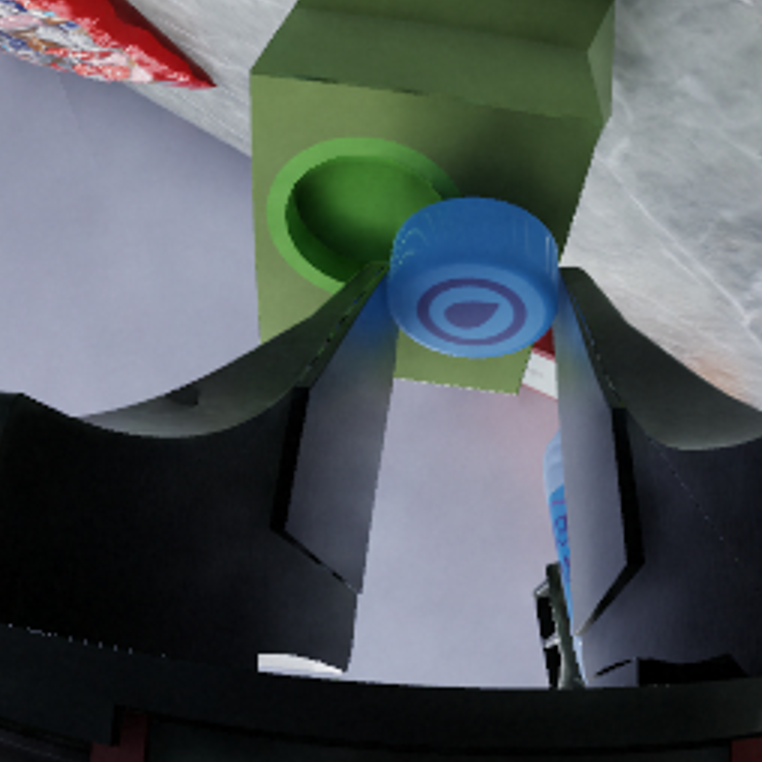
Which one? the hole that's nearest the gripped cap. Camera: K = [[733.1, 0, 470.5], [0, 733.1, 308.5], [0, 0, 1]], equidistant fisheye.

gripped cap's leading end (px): (475, 258)
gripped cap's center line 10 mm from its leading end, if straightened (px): (473, 292)
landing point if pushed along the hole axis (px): (476, 242)
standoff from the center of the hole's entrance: 5 mm
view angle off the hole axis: 39°
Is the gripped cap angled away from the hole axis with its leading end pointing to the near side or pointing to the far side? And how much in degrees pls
8° to the near side
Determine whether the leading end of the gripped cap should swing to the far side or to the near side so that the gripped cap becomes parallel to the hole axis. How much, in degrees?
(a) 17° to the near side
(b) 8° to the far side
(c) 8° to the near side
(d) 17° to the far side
b
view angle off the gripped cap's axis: 48°
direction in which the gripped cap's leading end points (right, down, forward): [0.05, -0.78, 0.62]
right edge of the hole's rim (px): (449, 237)
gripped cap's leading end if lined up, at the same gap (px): (362, 241)
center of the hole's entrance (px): (366, 226)
